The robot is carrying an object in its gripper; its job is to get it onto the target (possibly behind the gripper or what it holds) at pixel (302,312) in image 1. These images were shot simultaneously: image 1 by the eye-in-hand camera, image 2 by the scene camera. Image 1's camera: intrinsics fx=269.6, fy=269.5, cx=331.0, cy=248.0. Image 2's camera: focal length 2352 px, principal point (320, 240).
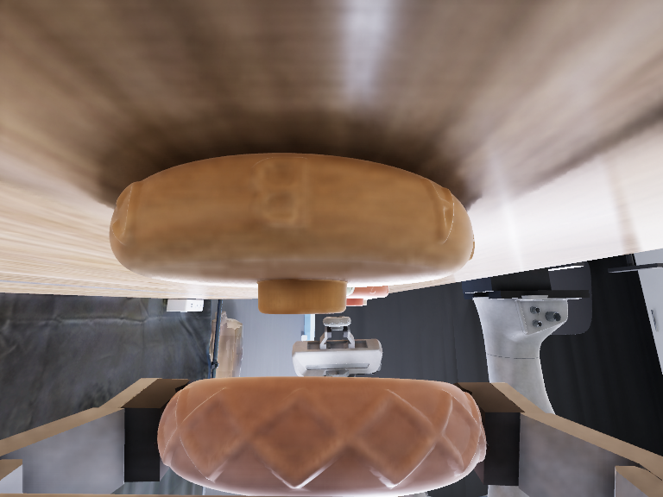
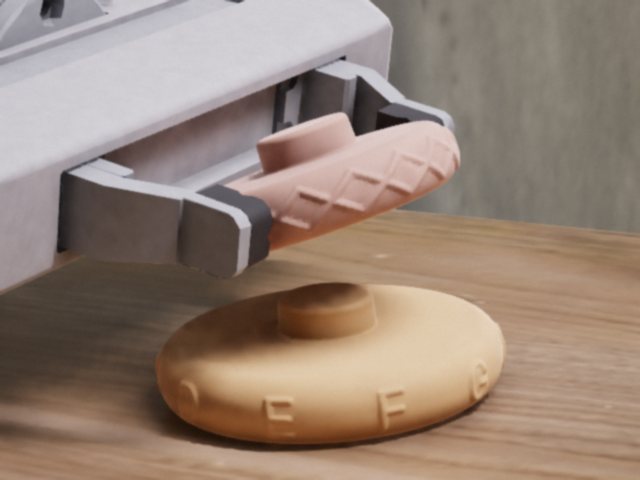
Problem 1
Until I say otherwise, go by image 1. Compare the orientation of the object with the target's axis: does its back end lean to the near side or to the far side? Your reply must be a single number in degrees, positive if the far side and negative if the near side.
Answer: -17

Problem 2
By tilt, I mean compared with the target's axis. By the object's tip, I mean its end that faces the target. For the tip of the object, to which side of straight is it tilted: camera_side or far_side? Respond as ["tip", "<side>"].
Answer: ["tip", "far_side"]

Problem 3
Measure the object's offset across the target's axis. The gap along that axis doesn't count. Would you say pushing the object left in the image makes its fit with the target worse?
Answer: No

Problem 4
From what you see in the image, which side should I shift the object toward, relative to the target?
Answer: The left

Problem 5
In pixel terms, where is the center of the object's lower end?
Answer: (324, 383)

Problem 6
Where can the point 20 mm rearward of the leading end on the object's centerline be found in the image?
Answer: (322, 474)

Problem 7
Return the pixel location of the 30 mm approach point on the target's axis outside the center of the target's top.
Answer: (301, 425)

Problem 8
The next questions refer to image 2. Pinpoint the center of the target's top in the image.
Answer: (324, 294)

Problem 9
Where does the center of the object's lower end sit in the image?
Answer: (332, 219)

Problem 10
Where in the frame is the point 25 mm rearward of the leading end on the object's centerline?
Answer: (301, 131)

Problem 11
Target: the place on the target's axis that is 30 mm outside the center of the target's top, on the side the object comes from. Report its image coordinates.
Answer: (316, 187)

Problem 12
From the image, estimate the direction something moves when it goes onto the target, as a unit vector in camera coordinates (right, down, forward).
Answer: [0.07, 0.96, 0.27]

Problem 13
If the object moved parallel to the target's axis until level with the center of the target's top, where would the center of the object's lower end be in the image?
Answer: (337, 288)

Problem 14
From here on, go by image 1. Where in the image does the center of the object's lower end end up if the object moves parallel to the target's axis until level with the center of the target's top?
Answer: (324, 312)

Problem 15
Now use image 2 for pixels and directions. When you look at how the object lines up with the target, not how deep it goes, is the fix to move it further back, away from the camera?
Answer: No

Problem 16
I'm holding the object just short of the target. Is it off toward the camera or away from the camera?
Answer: It's off away from the camera.
